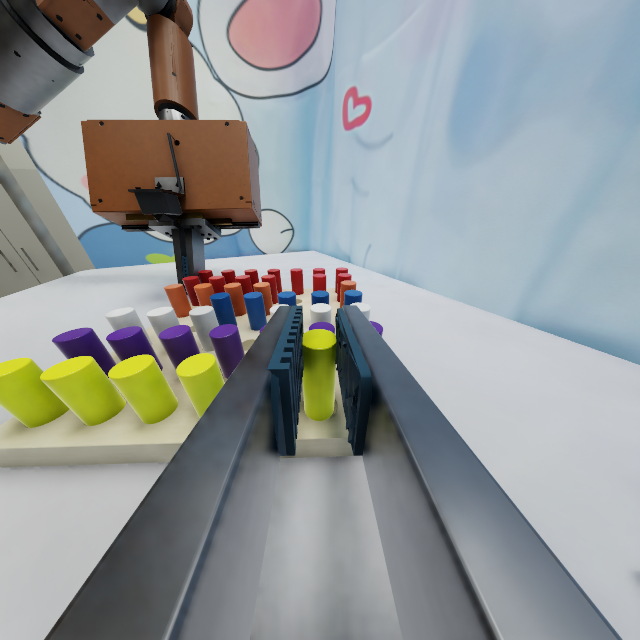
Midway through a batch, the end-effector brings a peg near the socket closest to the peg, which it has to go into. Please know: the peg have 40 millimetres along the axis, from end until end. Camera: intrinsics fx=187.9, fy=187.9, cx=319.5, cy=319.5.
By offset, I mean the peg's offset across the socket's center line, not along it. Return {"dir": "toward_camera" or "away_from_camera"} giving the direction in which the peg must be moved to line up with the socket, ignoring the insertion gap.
{"dir": "away_from_camera"}
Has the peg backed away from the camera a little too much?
No
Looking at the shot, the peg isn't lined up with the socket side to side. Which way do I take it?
Right
